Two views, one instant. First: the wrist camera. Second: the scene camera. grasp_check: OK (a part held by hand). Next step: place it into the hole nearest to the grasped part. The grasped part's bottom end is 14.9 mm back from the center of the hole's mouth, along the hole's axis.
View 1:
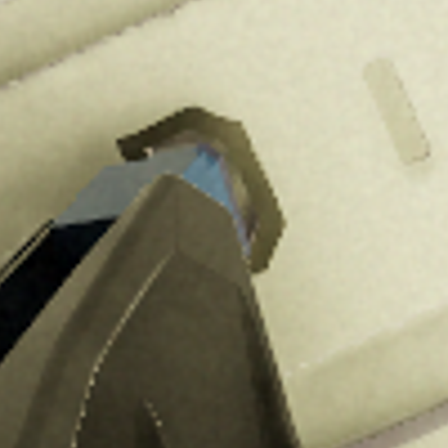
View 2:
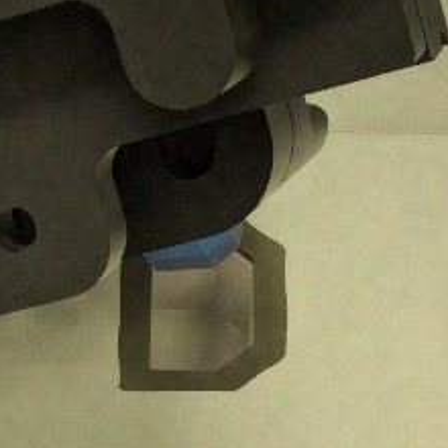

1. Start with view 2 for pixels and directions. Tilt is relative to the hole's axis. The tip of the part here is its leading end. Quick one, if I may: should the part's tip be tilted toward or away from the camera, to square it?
Toward
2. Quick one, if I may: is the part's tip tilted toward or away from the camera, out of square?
Away
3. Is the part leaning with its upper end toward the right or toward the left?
Its upper end is leaning toward the left.
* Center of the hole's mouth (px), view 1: [208, 198]
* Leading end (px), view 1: [206, 207]
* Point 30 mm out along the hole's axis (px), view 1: [199, 217]
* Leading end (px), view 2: [209, 191]
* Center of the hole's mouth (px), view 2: [202, 299]
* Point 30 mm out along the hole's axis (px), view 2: [211, 69]
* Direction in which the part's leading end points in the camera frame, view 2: [0.41, 0.46, 0.79]
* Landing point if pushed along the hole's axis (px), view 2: [204, 300]
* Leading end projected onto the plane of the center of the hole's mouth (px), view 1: [210, 198]
